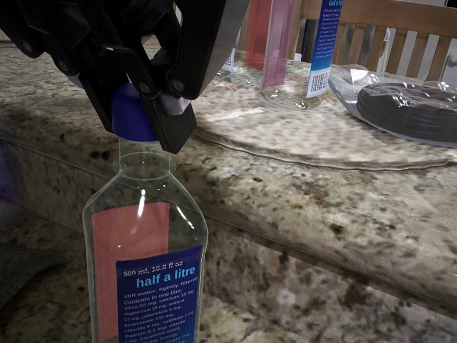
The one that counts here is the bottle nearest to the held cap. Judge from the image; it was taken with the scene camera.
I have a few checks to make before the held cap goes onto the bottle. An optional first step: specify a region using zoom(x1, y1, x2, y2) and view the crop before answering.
zoom(80, 60, 180, 160)
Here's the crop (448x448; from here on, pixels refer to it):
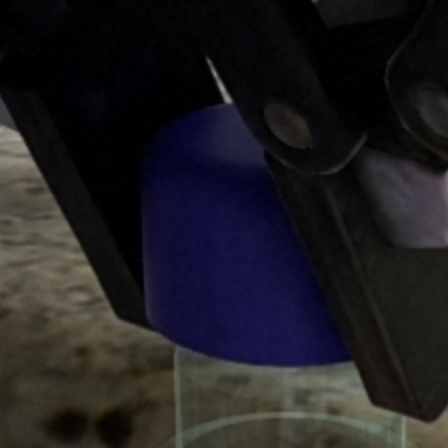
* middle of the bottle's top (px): [292, 355]
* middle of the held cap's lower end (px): [293, 308]
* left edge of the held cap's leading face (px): [146, 309]
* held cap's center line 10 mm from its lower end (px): [291, 222]
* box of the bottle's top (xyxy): [174, 314, 407, 401]
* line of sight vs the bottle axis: 68°
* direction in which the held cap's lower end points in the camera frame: [-0.07, 0.87, 0.48]
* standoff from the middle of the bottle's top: 5.4 mm
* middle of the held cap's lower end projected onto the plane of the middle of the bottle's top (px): [293, 354]
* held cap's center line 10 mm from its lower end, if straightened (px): [293, 221]

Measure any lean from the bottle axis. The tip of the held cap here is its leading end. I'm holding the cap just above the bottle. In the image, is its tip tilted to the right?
Yes

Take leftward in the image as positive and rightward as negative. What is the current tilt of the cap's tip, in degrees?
-2°

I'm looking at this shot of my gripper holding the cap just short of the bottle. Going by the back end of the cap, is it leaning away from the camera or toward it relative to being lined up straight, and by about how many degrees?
Toward the camera, 3°
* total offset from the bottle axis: 0.3 mm
